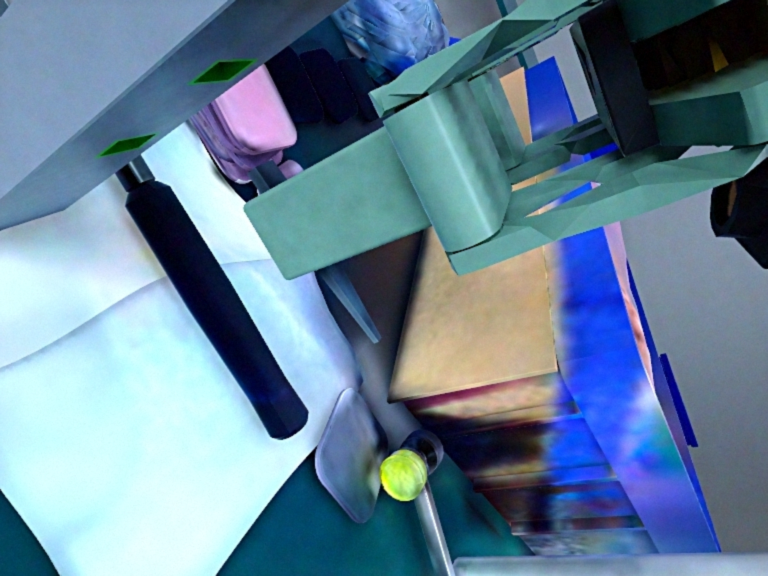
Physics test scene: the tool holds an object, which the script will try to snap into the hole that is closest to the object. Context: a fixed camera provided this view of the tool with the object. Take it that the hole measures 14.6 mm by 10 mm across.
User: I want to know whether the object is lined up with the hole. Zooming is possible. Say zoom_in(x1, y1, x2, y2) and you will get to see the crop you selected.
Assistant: zoom_in(140, 60, 310, 230)
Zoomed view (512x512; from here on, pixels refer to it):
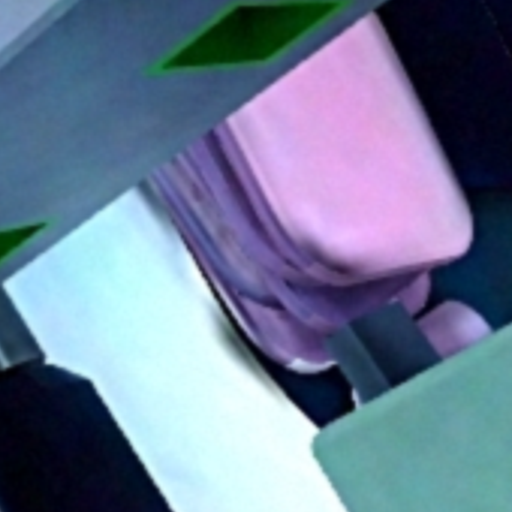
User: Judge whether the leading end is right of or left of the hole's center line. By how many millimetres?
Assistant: left, 3.9 mm
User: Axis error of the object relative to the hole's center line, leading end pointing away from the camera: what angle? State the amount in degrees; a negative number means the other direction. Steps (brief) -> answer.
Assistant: If it were straight, the object would be seen about 86° from end-on
It's seen about 83° from end-on
Its back end leans 86 - 83 = 3° closer to the camera, so its leading end points farther from the camera
Final answer: 3
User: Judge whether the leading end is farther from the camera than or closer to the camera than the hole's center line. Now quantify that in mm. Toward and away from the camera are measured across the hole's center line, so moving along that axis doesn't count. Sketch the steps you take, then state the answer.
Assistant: Leading end at x=361, y=320, hole at x=252, y=34
Gap along the axis ≈ 24.5 mm
Pushed straight in, it lands at x=217, y=63
Its miss has a component of 9.6 px farther from the camera
Scale that way ≈ 3.31 px/mm
Offset = 9.6 / 3.31 = 2.9 mm
Final answer: farther, 2.9 mm
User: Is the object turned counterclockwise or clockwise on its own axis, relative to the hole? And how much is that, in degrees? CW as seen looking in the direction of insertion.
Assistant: counterclockwise, 5°
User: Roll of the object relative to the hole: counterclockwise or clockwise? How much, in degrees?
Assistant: counterclockwise, 5°
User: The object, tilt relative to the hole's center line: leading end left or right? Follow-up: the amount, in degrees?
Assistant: left, 5°
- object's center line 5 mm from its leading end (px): x=393, y=367
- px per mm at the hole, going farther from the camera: 3.4
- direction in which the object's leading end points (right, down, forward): [-0.53, -0.81, -0.23]
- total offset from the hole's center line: 4.8 mm
